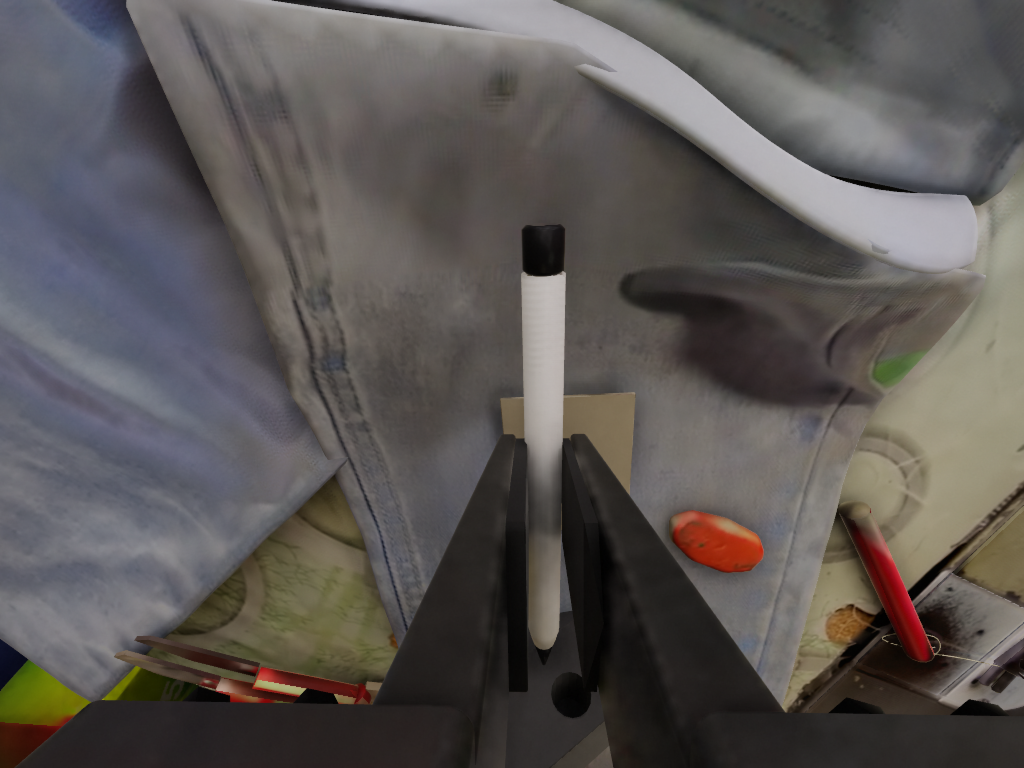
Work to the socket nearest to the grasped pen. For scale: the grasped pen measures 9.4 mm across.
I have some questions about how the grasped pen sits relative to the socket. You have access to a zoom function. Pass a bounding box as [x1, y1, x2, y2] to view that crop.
[460, 560, 650, 750]
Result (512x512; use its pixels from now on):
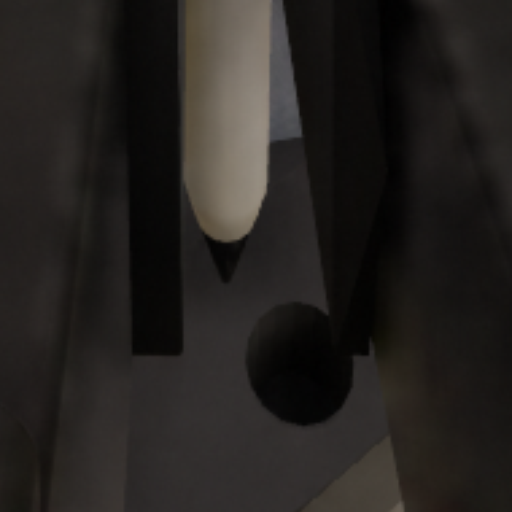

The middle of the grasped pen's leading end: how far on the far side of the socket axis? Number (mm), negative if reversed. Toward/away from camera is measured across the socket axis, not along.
5.9

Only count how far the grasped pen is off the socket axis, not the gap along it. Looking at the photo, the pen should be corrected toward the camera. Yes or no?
Yes

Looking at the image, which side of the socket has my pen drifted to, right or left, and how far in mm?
Left, 9.1 mm

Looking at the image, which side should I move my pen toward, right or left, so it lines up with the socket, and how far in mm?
Right, 9.1 mm

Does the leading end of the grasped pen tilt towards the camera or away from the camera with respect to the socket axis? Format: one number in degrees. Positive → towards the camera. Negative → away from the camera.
13.5

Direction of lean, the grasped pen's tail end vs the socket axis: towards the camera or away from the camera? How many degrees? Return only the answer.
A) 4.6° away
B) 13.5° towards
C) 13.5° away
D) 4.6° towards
C

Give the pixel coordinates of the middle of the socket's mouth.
[299, 361]

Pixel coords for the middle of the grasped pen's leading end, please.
[225, 283]

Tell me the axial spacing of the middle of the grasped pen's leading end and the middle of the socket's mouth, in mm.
3.9

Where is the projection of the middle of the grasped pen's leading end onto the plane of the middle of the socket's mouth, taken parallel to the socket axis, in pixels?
[225, 297]

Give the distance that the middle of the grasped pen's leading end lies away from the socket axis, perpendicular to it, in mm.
10.9
